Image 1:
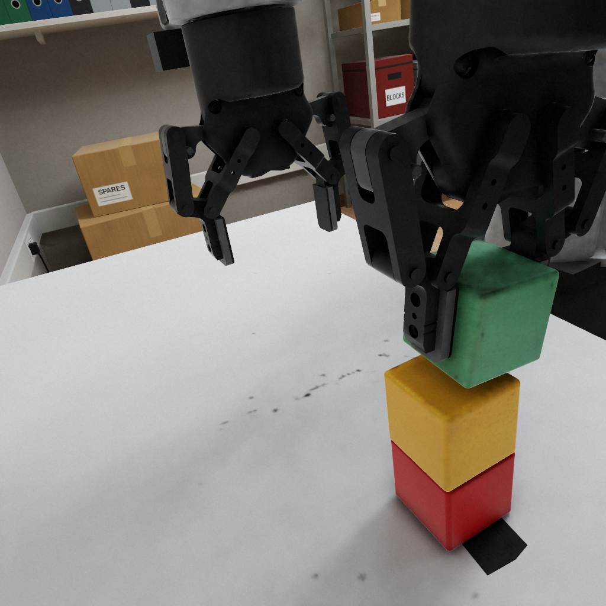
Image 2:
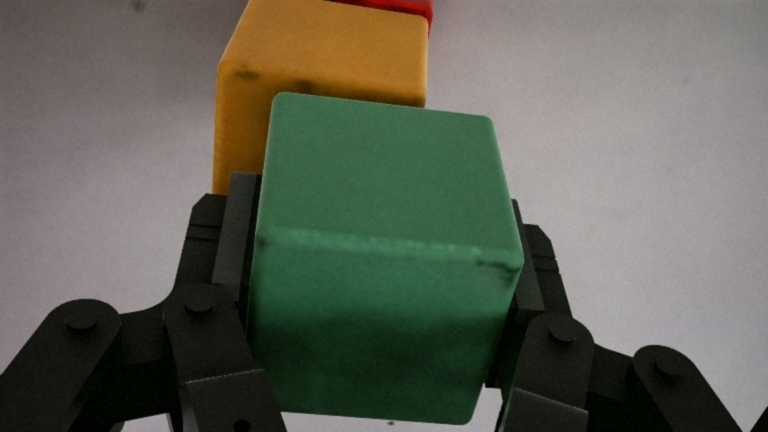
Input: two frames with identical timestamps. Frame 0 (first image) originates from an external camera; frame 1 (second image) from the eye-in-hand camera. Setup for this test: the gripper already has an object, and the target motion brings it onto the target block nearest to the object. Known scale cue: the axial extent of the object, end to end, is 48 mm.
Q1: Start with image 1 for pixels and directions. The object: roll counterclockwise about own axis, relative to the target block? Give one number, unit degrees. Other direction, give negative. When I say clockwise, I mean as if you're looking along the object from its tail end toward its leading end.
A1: -1
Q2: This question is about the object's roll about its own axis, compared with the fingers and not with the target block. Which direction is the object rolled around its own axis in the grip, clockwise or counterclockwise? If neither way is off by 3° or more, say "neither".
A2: neither
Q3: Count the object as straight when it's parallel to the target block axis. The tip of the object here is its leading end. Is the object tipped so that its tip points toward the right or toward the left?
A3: Its tip points toward the left.
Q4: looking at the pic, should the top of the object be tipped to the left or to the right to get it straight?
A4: left
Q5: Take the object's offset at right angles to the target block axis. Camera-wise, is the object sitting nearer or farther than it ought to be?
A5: farther
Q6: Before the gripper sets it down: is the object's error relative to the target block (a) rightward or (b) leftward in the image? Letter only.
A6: a
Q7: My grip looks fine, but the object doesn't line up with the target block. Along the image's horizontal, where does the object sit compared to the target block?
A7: To the right of it.
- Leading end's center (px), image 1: (468, 350)
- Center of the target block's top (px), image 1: (449, 374)
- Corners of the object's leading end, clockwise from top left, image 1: (401, 341), (469, 318), (540, 360), (466, 391)
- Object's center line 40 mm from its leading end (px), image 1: (478, 278)
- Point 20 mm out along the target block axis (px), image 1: (448, 340)
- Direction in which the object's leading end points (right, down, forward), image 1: [0.04, 0.88, 0.48]
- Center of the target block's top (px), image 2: (311, 169)
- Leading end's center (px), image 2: (369, 188)
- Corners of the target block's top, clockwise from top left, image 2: (216, 64), (425, 97), (394, 261), (209, 234)
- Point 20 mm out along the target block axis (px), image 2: (300, 218)
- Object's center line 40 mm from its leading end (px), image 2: (373, 312)
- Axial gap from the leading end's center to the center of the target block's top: 7.1 mm
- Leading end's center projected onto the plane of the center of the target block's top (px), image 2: (371, 172)
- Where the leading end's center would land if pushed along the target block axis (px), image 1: (468, 362)
